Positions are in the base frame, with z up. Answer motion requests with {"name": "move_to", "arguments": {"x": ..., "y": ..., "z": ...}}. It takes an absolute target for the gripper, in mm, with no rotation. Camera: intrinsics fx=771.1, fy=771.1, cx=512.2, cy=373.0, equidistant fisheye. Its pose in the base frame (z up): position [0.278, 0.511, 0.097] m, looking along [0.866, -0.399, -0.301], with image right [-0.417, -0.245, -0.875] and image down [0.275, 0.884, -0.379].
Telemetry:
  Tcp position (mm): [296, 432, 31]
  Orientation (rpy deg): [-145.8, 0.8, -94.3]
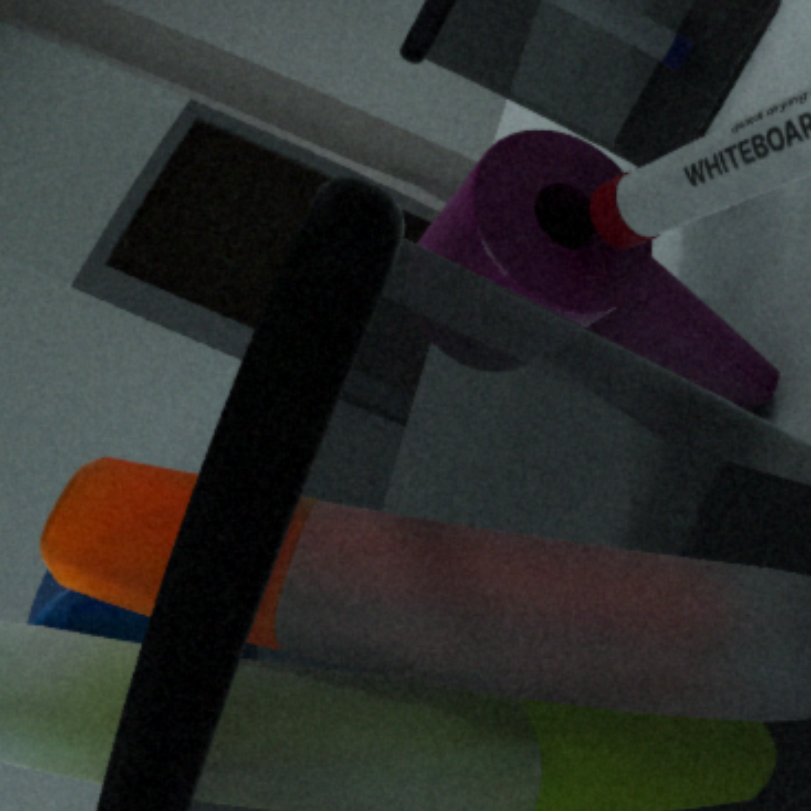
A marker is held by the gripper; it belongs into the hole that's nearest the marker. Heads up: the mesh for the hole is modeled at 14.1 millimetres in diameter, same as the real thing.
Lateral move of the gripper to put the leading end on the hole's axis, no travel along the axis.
{"name": "move_to", "arguments": {"x": 296, "y": 433, "z": 38}}
